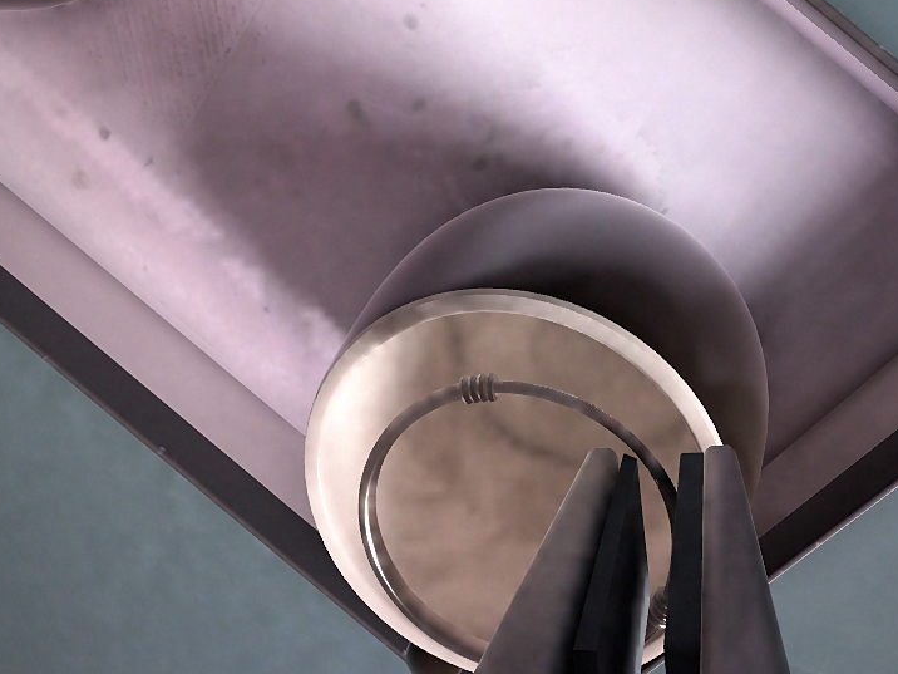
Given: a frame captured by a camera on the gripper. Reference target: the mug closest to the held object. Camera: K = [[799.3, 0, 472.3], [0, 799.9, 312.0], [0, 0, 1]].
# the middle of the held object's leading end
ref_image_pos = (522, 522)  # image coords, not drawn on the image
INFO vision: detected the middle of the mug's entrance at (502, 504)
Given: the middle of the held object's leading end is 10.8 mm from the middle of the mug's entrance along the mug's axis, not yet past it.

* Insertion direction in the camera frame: [0.28, -0.31, 0.91]
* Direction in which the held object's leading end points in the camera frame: [0.27, -0.33, 0.91]
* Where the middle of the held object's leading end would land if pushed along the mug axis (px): (537, 485)
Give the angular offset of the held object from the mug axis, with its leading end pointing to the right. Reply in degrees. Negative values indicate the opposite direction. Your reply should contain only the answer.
-1
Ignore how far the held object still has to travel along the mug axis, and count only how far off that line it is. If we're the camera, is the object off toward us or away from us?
toward us
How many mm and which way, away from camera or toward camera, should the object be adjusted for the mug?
6 mm away from the camera.
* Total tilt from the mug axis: 2°
